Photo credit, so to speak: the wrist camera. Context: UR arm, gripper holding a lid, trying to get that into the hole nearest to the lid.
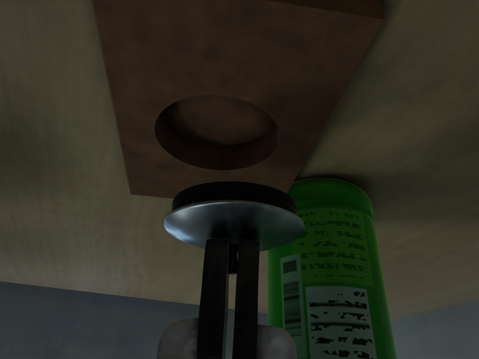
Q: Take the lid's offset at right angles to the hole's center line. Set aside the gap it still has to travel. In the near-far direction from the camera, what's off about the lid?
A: It's too near the camera.

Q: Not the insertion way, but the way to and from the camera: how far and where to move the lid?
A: 3 mm farther from the camera

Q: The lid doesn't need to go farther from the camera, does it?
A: Yes, it does.

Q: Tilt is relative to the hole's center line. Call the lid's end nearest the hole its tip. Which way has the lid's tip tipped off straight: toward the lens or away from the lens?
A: Toward the lens, by 3°.

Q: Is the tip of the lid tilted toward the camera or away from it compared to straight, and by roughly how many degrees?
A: Toward the camera, 3°

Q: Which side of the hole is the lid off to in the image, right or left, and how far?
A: Right, 9 mm

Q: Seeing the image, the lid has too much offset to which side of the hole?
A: The right
